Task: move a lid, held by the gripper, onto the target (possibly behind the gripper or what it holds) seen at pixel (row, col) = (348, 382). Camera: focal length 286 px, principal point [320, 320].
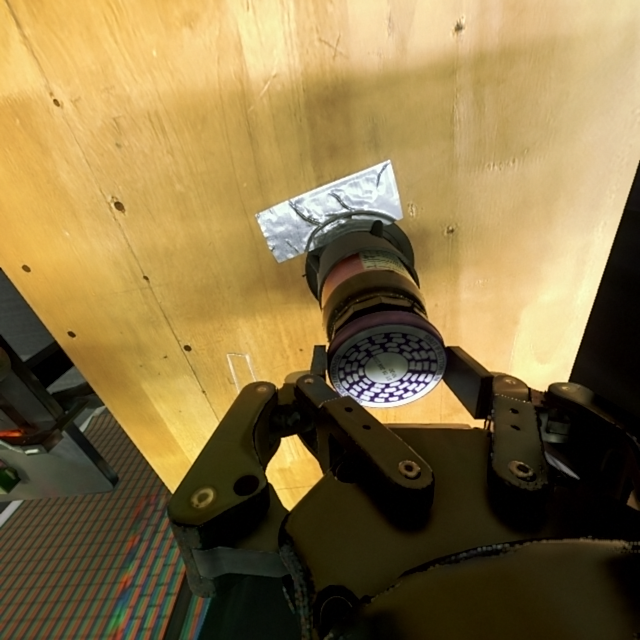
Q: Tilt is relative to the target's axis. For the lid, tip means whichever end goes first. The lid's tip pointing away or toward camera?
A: toward

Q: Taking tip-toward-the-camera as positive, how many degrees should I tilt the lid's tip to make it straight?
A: -5 degrees

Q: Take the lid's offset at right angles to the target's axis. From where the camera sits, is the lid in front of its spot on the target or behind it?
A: behind

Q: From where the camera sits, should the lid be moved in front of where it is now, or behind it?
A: in front
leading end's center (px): [384, 359]
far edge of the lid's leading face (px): [394, 396]
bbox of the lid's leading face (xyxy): [325, 310, 444, 398]
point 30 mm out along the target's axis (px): [392, 384]
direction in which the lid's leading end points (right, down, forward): [0.01, -0.57, 0.82]
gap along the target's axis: 6 mm
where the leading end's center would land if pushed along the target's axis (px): [382, 353]
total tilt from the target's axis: 5 degrees
